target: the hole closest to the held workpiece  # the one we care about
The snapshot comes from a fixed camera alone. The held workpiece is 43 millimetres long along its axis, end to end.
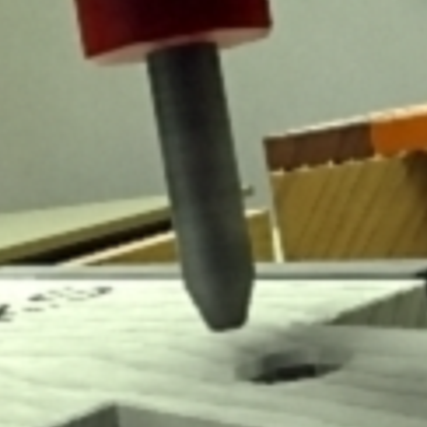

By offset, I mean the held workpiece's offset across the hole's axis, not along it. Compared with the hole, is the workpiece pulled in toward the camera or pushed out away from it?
Pushed out
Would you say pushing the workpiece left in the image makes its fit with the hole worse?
Yes
